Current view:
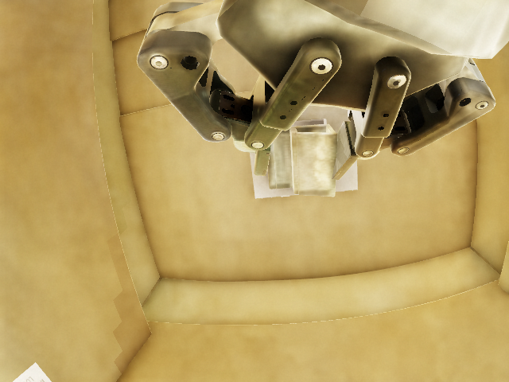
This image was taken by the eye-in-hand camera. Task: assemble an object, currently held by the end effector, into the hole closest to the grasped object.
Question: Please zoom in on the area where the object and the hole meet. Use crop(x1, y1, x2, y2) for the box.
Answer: crop(230, 70, 370, 210)
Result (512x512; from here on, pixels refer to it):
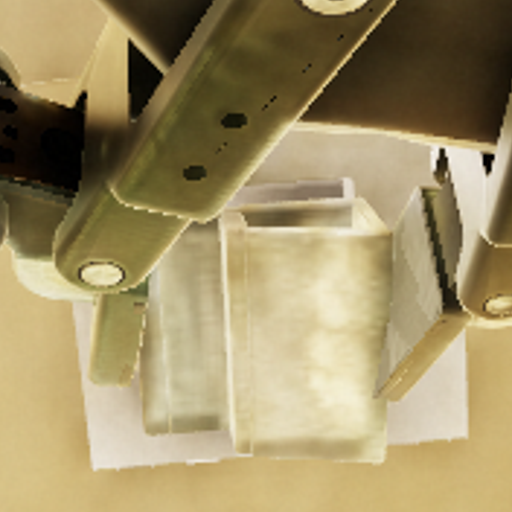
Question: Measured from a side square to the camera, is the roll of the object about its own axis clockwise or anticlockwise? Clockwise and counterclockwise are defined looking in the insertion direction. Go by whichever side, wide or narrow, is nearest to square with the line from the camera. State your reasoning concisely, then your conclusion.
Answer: Across its leading end, its midline runs from (134, 326) to (362, 307)
Square to the camera, that would run from (140, 352) to (359, 280)
So it's rolled about 15° clockwise
=> Clockwise
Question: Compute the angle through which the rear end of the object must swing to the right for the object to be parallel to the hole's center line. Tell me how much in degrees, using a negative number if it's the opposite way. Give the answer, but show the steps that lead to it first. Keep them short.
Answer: Leading end at (250, 316)
10 mm back along its center line: (258, 340)
If it were straight, that would be at (254, 325)
The difference has a component of 4.7 px to the right
At about 5.81 px/mm, that's 4.7 / 5.81 = 0.8 mm
Its rear end leans asin(0.8 / 10) = 5° that way, so its leading end points to the left
=> -5
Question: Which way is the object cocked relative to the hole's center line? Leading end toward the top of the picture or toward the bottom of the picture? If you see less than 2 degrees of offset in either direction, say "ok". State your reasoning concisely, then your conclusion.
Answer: Leading end at (250, 316)
10 mm back along its center line: (258, 340)
If it were straight, that would be at (254, 325)
The difference has a component of 15.4 px toward the bottom of the picture
At about 5.76 px/mm, that's 15.4 / 5.76 = 2.7 mm
Its rear end leans asin(2.7 / 10) = 16° that way, so its leading end points toward the top of the picture
=> Up
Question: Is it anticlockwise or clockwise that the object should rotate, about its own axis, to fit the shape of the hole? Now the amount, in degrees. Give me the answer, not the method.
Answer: Anticlockwise, 1 degree
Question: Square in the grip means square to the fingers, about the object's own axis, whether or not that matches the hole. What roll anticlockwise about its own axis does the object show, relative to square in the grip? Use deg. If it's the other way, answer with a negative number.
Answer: 10
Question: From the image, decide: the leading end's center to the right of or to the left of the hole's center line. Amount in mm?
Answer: Left, 2.1 mm
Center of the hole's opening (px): (253, 297)
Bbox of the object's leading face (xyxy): [123, 195, 364, 428]
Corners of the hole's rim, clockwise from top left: (133, 196), (352, 177), (366, 396), (156, 414)
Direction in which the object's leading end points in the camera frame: [0.01, -0.53, 0.85]
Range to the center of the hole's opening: 19.4 cm
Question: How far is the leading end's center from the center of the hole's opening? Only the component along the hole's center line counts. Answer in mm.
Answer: Unclear when looking along the axis: about 13 to 34 mm. A look from the side would settle it.
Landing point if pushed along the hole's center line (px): (243, 301)
